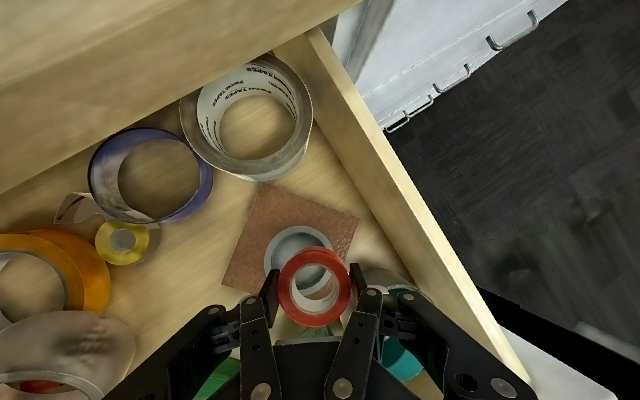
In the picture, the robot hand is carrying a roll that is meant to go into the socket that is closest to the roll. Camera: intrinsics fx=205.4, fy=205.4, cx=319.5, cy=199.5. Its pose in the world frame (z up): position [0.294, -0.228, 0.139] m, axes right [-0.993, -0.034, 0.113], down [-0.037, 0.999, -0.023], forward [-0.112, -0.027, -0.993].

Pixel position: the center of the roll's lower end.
(315, 279)
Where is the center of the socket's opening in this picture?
(299, 261)
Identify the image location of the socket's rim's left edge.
(270, 266)
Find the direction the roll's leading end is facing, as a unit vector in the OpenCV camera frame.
[0.02, 0.05, 1.00]
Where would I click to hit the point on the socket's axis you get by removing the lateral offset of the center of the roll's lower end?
(300, 271)
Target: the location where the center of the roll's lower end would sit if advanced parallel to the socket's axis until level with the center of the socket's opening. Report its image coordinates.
(312, 267)
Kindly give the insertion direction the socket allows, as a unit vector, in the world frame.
[0.00, 0.00, -1.00]
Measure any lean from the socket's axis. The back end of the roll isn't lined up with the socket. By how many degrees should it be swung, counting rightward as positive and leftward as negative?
+7°
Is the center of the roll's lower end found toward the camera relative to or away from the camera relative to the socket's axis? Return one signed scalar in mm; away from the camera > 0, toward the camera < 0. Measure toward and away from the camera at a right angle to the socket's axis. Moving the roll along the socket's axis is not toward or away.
8.4
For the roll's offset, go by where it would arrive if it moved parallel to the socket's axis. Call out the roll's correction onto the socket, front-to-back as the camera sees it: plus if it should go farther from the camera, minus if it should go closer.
-8.4 mm
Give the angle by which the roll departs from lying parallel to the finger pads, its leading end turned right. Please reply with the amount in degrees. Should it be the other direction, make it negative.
0
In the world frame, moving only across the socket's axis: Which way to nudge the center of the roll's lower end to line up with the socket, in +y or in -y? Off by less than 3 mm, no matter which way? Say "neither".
-y
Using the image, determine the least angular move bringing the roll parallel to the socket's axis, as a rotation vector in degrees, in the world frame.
[-2, -8, 0]
